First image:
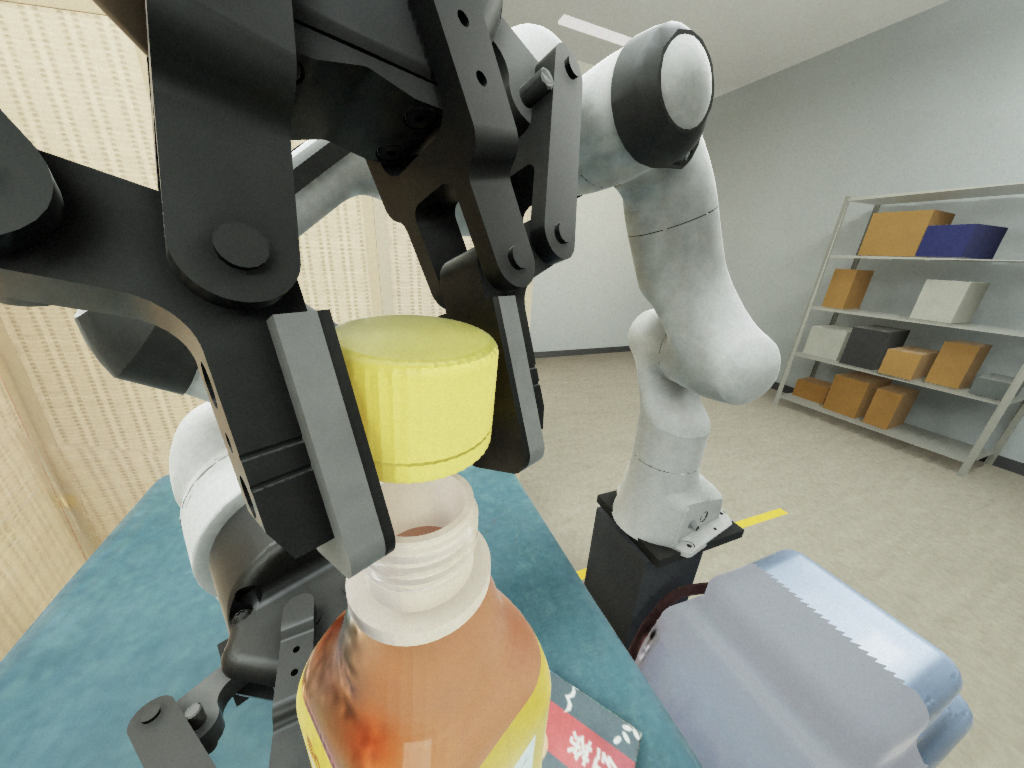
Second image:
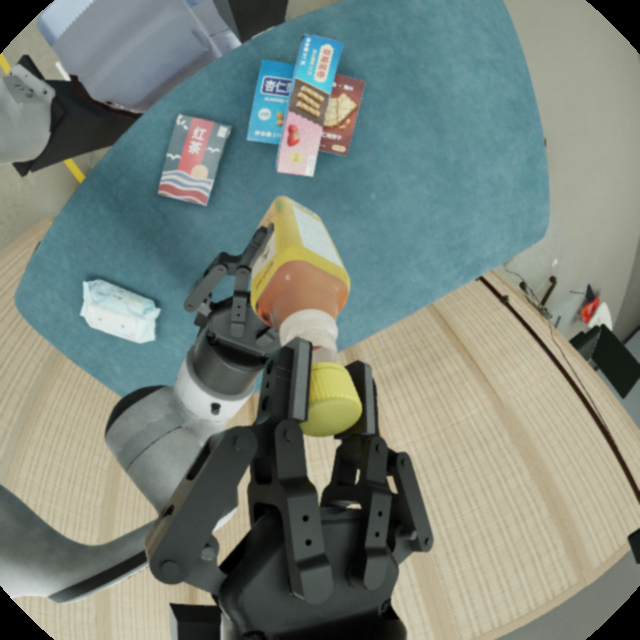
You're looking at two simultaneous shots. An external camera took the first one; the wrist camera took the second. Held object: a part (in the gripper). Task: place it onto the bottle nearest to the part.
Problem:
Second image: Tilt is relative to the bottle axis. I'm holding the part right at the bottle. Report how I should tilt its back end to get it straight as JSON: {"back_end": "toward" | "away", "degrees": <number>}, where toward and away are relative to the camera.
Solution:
{"back_end": "away", "degrees": 3.8}
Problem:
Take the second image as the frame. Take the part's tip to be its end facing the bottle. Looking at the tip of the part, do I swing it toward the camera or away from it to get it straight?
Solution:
Toward
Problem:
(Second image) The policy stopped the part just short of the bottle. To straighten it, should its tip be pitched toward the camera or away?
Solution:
Its tip should be pitched toward the camera.
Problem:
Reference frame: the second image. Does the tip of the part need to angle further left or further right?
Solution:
Further right
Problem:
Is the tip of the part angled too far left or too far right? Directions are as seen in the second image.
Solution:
Too far left
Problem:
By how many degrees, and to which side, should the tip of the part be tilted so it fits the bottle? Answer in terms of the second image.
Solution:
3.6° to the right
